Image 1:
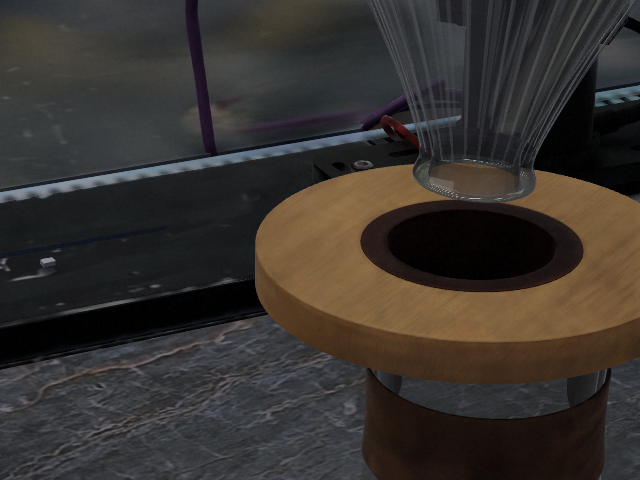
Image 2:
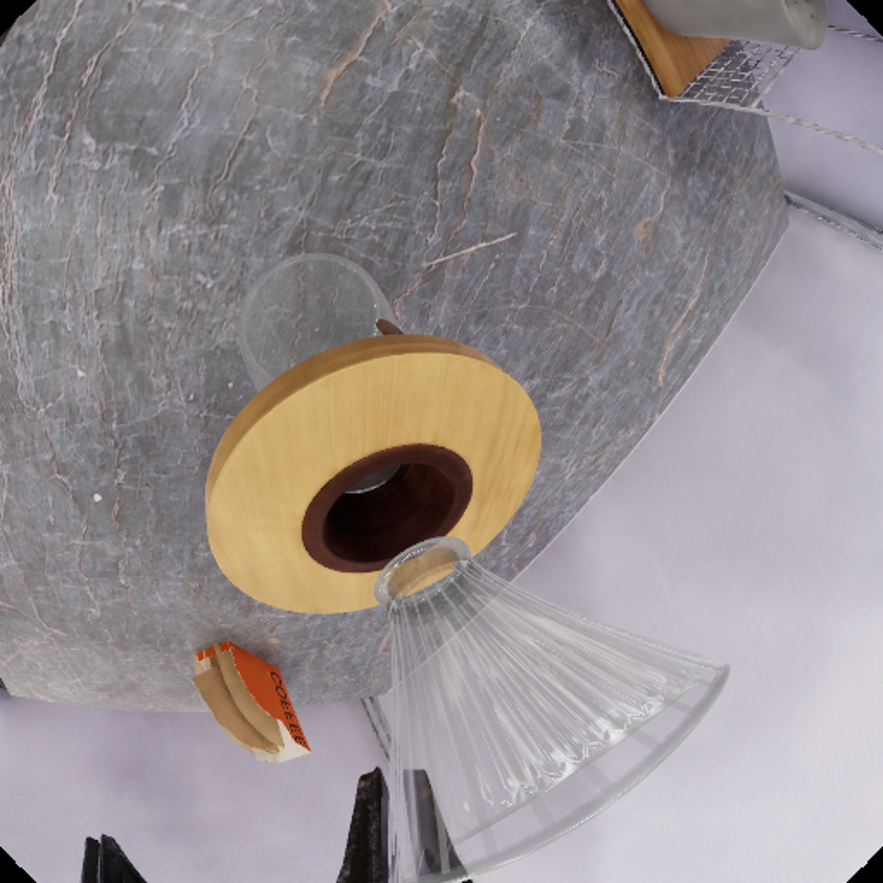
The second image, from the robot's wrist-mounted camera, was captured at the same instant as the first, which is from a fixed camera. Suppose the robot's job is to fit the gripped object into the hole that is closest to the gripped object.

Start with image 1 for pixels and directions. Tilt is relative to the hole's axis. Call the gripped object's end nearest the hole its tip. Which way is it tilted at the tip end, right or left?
left

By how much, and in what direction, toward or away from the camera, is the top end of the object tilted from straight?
2.0° away from the camera

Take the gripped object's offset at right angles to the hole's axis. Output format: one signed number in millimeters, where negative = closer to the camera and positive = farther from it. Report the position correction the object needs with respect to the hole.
5.2

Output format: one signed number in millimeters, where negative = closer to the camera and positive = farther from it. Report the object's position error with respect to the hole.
-5.2

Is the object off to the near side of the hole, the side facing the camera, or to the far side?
near
